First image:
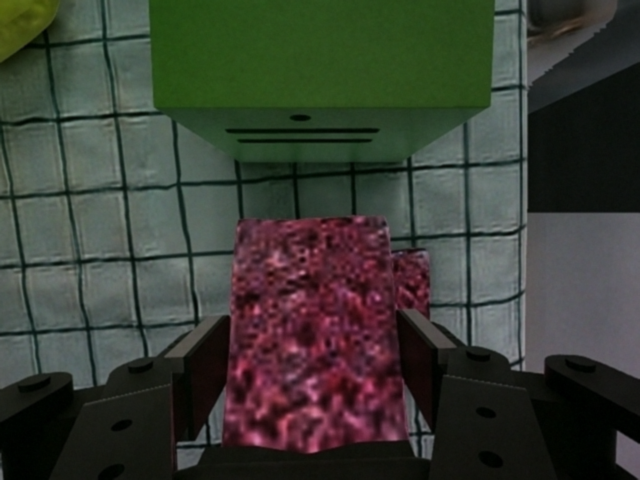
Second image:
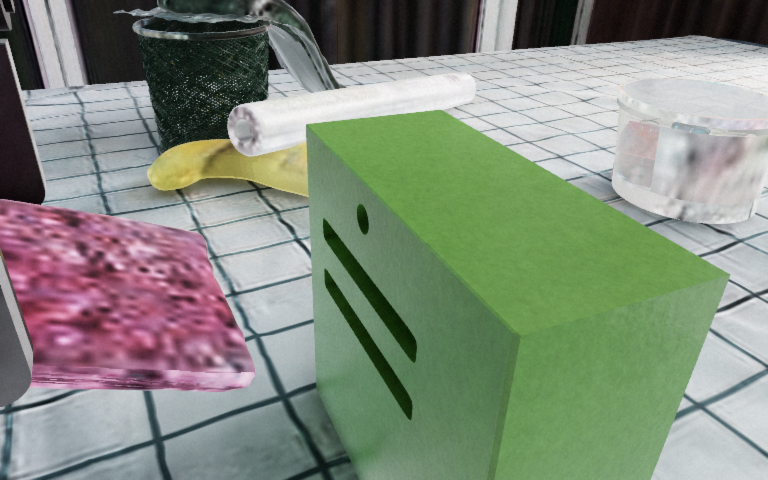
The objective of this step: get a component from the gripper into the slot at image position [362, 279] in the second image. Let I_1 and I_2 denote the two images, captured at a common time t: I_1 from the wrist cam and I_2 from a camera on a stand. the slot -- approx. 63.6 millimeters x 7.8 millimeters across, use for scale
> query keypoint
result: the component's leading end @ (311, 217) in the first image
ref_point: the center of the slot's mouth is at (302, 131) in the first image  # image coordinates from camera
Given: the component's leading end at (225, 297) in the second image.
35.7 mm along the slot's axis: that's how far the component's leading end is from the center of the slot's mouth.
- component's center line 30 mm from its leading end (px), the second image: (81, 281)
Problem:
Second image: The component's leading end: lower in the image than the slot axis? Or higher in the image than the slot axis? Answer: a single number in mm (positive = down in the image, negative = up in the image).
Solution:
-2.8
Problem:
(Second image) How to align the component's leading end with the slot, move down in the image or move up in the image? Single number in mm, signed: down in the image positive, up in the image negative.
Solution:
2.8
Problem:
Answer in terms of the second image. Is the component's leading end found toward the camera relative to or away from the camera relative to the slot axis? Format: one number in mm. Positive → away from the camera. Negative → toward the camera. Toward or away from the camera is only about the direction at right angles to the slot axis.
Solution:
-6.1
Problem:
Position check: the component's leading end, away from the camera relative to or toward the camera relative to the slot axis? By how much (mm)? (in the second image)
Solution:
toward, 6.1 mm
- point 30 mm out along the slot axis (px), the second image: (248, 304)
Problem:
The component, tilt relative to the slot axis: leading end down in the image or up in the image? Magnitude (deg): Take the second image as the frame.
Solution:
down, 18 degrees
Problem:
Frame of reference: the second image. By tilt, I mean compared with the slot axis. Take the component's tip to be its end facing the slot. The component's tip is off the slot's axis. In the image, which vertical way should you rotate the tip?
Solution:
Up
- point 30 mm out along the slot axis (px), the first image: (303, 203)
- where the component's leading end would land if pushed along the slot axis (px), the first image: (310, 127)
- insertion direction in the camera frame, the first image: [0.00, -1.00, -0.09]
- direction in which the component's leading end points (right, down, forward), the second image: [0.82, 0.16, 0.54]
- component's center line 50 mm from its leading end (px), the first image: (312, 347)
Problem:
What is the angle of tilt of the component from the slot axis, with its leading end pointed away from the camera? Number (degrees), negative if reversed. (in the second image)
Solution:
14
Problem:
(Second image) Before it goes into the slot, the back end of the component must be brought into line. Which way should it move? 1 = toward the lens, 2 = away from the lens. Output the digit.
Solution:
2
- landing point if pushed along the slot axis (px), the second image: (367, 267)
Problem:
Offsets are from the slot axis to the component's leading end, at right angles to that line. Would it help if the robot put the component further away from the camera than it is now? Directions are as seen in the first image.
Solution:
Yes
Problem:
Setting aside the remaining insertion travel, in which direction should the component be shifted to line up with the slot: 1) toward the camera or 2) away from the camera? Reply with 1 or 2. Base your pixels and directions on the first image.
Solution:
2
